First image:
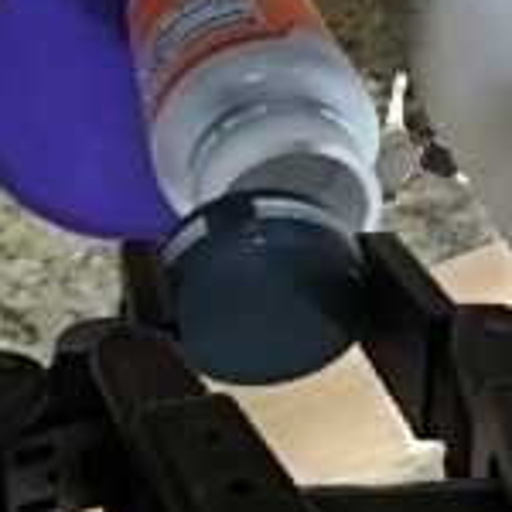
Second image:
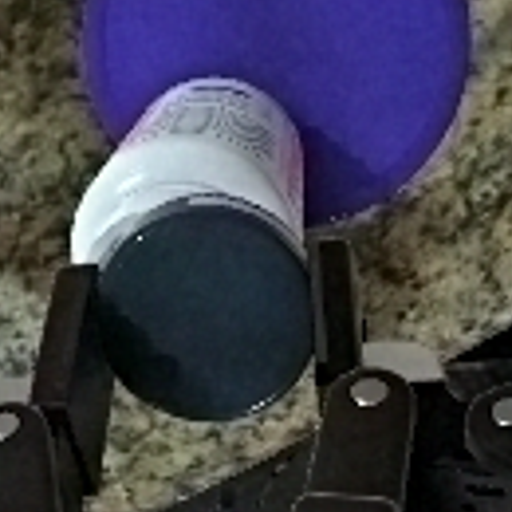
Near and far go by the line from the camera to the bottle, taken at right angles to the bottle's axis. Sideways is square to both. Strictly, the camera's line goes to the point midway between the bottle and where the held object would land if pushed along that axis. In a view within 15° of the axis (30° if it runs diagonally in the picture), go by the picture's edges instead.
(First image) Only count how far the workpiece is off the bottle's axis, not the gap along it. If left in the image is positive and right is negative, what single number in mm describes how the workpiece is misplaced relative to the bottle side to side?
+10 mm

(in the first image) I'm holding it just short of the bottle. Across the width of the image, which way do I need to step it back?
To the right.
